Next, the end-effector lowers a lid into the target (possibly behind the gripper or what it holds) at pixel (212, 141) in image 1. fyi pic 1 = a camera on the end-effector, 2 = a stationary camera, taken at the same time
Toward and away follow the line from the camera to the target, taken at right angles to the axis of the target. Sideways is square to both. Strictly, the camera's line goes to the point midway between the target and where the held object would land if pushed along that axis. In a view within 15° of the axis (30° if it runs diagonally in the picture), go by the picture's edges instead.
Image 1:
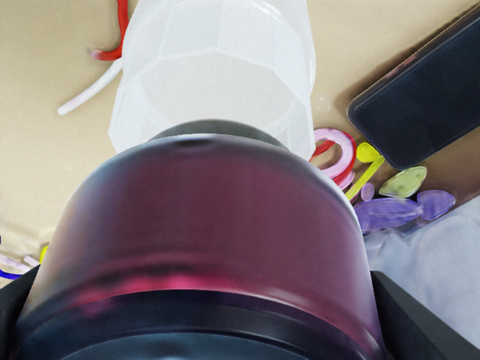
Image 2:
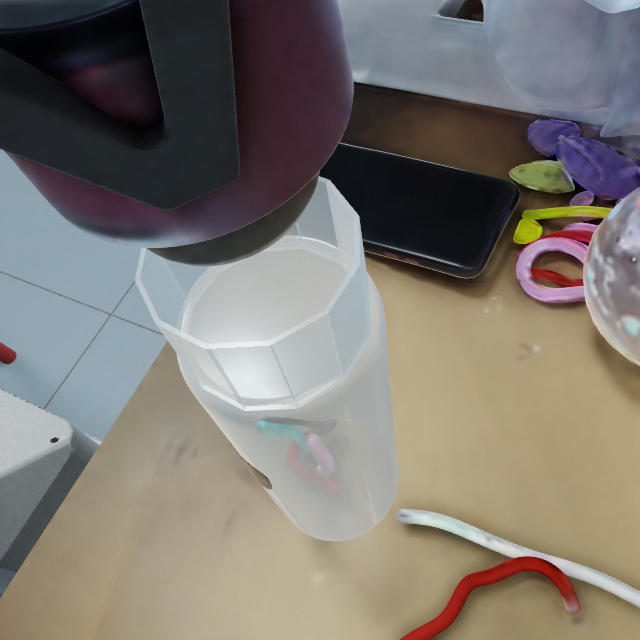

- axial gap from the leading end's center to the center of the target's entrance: 19.5 mm
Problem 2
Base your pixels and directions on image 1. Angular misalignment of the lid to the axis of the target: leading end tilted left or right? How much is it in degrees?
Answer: 0 deg
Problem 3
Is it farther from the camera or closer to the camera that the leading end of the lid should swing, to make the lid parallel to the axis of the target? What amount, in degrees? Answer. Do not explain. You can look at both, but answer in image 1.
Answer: closer, 4 deg
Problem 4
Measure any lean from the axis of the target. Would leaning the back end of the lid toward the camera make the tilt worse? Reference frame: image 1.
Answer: Yes
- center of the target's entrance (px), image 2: [247, 248]
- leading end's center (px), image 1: [218, 187]
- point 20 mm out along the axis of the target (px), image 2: [227, 197]
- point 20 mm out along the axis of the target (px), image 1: [207, 187]
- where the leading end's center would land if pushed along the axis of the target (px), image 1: [221, 142]
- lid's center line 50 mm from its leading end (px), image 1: [203, 350]
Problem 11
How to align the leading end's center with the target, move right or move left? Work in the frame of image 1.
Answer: left
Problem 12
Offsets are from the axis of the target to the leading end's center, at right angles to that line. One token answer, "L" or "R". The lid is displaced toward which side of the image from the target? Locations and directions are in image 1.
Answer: R
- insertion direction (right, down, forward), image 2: [0.14, 0.51, 0.85]
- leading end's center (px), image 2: [226, 190]
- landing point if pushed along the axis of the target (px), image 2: [246, 240]
